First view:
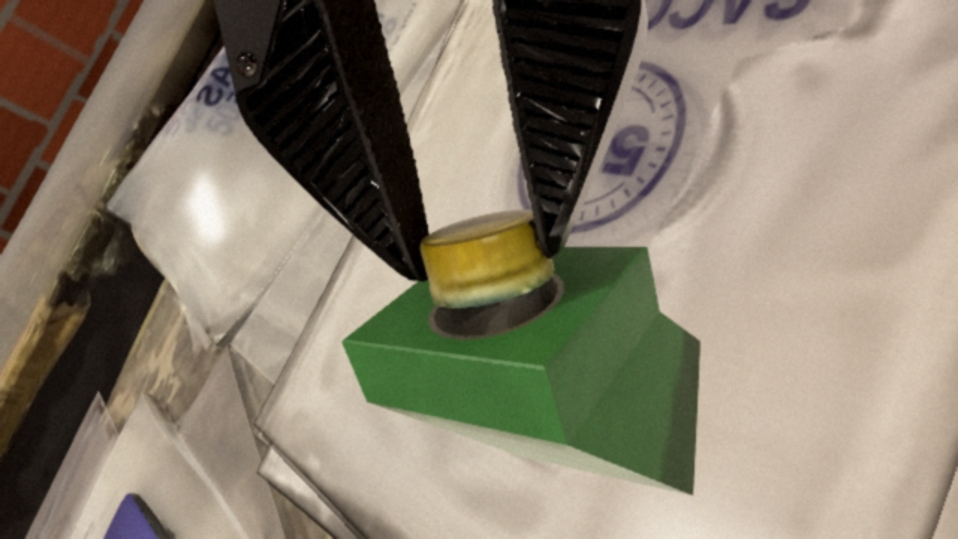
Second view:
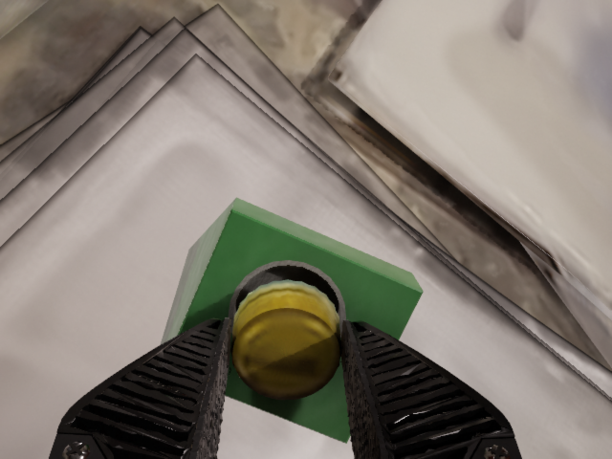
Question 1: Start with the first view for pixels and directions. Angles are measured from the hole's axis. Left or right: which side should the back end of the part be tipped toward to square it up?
Left

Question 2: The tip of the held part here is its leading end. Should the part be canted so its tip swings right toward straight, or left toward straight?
Right

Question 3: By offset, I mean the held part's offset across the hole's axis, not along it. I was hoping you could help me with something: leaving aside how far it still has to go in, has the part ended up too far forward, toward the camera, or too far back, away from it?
back

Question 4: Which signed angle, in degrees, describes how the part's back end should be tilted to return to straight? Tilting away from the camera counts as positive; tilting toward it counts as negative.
-8°

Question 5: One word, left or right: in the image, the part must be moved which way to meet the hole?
left

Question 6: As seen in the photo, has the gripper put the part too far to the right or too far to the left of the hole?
It has put it too far to the right.
